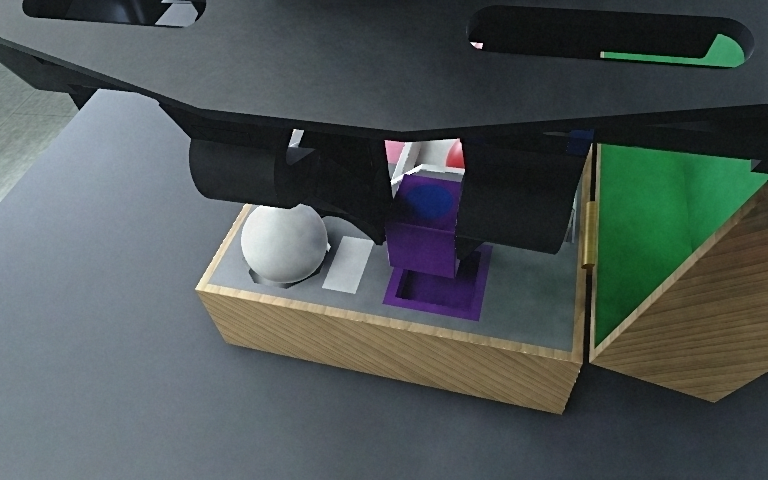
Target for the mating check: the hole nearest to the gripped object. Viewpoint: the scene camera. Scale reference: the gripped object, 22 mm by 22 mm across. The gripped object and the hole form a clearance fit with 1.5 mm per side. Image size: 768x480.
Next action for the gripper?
Shift the gripped object 3.0 mm right and 3.7 mm toward the camera. Then guide it straight in.
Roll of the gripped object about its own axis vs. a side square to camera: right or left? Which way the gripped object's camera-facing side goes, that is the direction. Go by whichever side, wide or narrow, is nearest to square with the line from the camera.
Left
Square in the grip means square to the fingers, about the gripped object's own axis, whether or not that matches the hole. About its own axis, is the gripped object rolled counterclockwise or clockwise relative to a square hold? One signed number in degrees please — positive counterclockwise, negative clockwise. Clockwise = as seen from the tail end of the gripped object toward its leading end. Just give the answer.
-1
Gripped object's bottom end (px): (429, 247)
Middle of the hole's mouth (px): (439, 274)
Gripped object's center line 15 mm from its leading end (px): (428, 217)
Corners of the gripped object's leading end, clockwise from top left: (407, 219), (469, 229), (455, 280), (388, 267)
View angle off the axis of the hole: 37°
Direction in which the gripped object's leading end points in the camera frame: [0.08, 0.65, 0.75]
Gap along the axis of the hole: 9.6 mm
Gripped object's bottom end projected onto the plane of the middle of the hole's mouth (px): (430, 265)
